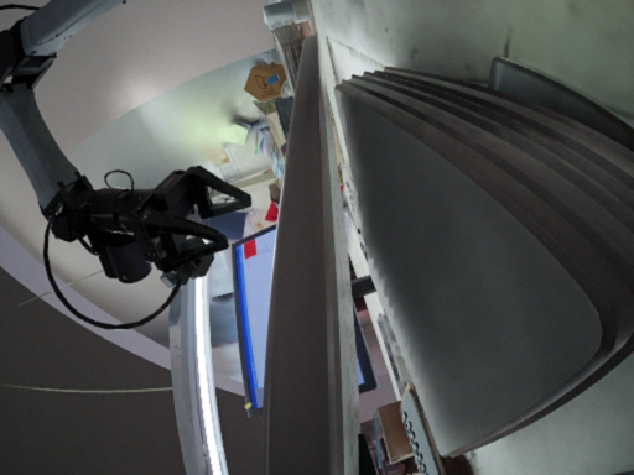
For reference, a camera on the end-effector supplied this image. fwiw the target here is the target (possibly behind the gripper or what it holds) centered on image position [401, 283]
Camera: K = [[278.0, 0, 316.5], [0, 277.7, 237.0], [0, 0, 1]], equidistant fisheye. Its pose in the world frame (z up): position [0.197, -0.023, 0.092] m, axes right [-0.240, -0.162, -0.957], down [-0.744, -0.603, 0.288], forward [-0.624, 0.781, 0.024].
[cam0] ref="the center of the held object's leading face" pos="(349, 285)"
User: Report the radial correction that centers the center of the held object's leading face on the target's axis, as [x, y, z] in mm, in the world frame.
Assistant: [-22.3, 7.4, 0.0]

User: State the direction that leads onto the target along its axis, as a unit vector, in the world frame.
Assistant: [0.00, 0.00, -1.00]

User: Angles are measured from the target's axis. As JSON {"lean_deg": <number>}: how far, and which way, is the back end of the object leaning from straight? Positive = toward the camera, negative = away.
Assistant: {"lean_deg": -2}

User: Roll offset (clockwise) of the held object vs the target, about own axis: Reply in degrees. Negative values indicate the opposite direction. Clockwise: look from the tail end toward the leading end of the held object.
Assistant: 12

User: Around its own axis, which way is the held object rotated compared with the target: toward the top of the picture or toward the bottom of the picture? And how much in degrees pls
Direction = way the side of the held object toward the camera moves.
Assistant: 12 degrees down

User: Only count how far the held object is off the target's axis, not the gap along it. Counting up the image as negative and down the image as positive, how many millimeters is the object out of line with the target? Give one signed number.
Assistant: -8.0 mm

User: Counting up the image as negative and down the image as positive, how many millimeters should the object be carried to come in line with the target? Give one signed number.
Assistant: +8.0 mm

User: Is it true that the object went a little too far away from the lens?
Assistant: No

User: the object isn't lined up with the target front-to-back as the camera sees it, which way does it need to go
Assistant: back, away from the camera

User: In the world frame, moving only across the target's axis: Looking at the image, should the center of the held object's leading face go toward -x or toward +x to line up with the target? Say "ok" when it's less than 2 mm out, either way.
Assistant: -x

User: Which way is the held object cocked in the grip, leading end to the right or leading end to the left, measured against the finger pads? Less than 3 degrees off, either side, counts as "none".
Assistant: Right

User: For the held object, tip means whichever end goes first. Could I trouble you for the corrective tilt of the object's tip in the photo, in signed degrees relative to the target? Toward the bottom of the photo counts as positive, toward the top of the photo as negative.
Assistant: -12°
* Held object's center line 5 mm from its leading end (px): (340, 286)
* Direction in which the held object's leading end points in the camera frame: [0.99, -0.10, -0.11]
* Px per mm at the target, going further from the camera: 0.3
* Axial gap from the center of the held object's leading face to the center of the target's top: 32.8 mm
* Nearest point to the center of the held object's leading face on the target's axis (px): (352, 299)
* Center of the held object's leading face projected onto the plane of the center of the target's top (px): (405, 268)
